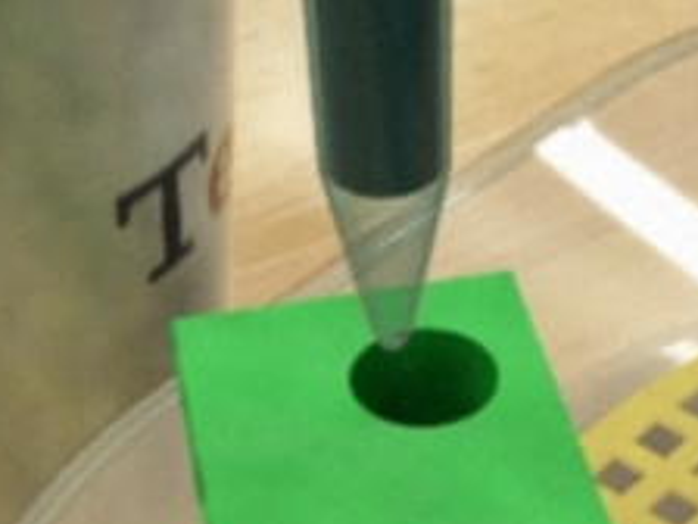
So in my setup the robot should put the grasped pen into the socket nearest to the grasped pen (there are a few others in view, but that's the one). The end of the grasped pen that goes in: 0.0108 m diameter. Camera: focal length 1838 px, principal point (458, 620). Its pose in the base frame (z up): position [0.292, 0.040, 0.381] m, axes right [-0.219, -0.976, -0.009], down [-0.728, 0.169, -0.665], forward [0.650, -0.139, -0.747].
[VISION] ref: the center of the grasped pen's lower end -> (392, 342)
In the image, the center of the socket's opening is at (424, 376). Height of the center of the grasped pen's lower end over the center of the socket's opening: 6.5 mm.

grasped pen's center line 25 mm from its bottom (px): (381, 85)
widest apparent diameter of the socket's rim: 150 px
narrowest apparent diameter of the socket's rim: 99 px
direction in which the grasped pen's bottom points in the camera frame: [0.00, 0.67, 0.74]
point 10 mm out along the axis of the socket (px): (421, 287)
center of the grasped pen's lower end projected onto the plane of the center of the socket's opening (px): (394, 399)
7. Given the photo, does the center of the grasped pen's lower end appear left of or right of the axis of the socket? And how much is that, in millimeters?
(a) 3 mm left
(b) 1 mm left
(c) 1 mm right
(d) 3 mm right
a
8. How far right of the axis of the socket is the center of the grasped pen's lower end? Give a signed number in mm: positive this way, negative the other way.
-3
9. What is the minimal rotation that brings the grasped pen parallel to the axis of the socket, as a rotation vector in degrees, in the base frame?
[0, 0, 0]
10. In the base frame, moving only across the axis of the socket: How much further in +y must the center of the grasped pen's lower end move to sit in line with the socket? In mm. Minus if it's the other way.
-3
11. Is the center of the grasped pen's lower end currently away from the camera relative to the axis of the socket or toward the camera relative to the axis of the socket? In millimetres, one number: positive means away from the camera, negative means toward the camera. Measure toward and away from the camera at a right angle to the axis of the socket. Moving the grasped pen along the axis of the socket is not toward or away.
-3
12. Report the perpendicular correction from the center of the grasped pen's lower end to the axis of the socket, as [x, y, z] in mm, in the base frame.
[2.4, -3.2, 0.0]
